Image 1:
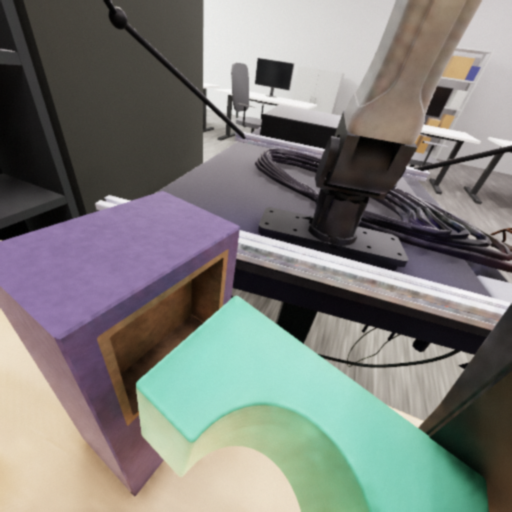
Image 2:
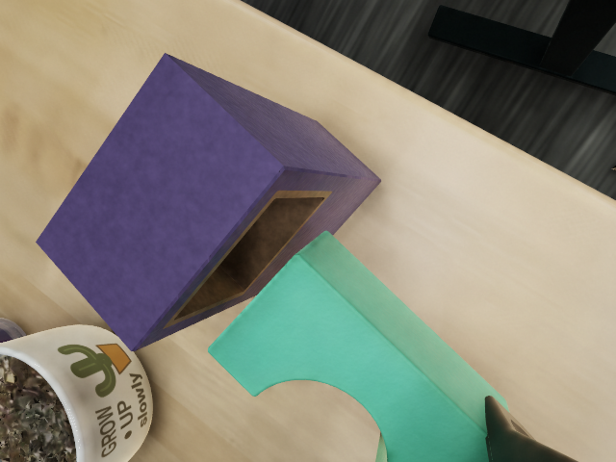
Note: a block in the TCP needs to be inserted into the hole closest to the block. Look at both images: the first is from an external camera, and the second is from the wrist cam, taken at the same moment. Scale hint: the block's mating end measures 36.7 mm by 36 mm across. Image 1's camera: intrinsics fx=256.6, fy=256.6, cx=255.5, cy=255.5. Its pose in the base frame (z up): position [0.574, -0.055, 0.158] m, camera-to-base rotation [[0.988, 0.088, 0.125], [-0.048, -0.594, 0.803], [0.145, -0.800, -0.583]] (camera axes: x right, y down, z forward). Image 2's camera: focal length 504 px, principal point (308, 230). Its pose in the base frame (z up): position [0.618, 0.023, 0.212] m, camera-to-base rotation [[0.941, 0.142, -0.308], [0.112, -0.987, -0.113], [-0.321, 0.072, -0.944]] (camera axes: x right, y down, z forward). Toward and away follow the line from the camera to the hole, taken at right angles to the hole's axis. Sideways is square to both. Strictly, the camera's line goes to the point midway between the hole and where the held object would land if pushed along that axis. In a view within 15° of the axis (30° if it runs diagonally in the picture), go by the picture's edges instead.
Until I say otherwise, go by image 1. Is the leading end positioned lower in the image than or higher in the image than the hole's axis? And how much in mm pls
5.1 mm lower
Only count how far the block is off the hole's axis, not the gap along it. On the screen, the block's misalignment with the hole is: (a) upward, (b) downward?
(b) downward
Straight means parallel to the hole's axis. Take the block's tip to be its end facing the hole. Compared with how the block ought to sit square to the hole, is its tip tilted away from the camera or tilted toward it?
Toward it
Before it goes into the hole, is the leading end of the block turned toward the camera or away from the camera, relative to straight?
toward
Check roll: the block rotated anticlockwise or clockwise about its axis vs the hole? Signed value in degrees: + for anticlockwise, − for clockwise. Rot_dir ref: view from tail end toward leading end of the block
+1
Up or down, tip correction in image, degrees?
Down 4°
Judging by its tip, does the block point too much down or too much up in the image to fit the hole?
up
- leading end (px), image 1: (189, 362)
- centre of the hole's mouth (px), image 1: (180, 333)
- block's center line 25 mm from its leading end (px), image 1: (252, 419)
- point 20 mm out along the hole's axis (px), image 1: (228, 368)
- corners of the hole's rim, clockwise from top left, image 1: (109, 337), (223, 257), (216, 331), (133, 416)
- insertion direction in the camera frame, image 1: [-0.83, -0.41, 0.36]
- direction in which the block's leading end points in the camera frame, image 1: [-0.80, -0.52, 0.30]
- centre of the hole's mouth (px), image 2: (256, 252)
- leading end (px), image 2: (270, 284)
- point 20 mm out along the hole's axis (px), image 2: (307, 303)
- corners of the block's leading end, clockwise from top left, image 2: (296, 252), (326, 228), (252, 307), (204, 350)
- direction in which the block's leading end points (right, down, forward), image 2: [-0.72, -0.69, 0.06]
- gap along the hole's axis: 8.5 mm
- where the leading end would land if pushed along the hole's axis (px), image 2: (250, 263)
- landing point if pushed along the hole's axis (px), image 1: (169, 347)
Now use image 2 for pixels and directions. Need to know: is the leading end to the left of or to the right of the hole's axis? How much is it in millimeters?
3.4 mm left
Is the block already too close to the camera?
No
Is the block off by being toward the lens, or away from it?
Away from the lens, 3.8 mm.
